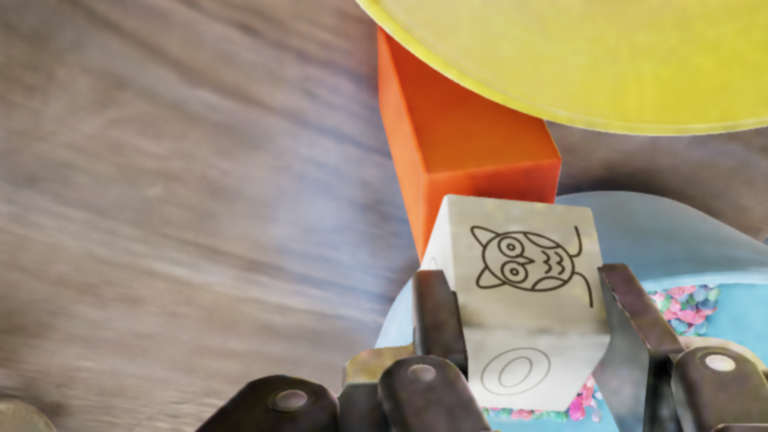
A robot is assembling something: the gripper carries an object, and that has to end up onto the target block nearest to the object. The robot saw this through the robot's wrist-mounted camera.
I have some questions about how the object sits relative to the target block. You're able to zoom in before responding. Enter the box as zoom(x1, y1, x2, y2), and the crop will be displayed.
zoom(340, 52, 720, 432)
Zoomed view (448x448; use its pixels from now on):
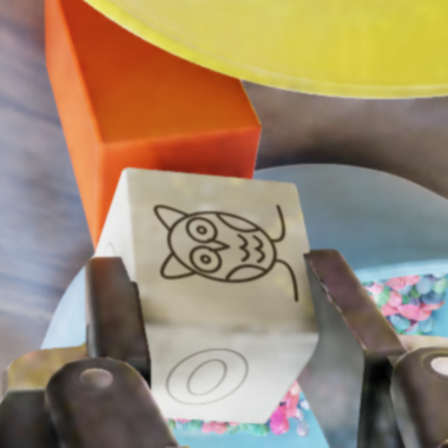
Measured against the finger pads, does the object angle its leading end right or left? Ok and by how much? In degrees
1° right
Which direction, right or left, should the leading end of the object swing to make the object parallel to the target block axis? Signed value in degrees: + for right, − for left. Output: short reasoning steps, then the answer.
Leading end at (187, 226)
20 mm back along its center line: (199, 325)
If it were straight, that would be at (219, 315)
The difference has a component of 21.6 px left
At about 6.2 px/mm, that's 21.6 / 6.2 = 3.5 mm
Its tail end leans asin(3.5 / 20) = 10° that way, so its leading end points right
=> -10
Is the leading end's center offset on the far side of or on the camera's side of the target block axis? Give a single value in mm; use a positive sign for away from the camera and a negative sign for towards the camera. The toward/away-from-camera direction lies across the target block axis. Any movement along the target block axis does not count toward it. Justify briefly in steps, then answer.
Leading end at (187, 226), target block at (176, 195)
Gap along the axis ≈ 7.1 mm
Pushed straight on, it lands at (177, 198)
Its miss has a component of 3.1 px away from the camera
Scale that way ≈ 3.77 px/mm
Offset = 3.1 / 3.77 = 0.8 mm
=> +0.8
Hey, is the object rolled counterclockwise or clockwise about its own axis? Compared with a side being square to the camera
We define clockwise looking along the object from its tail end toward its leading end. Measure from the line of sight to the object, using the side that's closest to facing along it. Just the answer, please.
Clockwise
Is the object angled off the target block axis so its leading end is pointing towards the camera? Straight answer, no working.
Yes
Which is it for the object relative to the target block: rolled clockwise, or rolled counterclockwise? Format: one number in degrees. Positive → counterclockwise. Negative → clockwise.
-9
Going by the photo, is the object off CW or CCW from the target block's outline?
It's off 9° CW.
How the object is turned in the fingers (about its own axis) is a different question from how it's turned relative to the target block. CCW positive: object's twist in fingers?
-9°
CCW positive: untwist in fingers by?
+9°
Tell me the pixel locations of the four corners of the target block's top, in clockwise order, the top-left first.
(99, 145), (264, 125), (244, 240), (95, 260)
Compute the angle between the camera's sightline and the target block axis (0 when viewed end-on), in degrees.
47
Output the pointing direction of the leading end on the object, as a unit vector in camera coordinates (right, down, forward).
[-0.02, -0.78, 0.63]
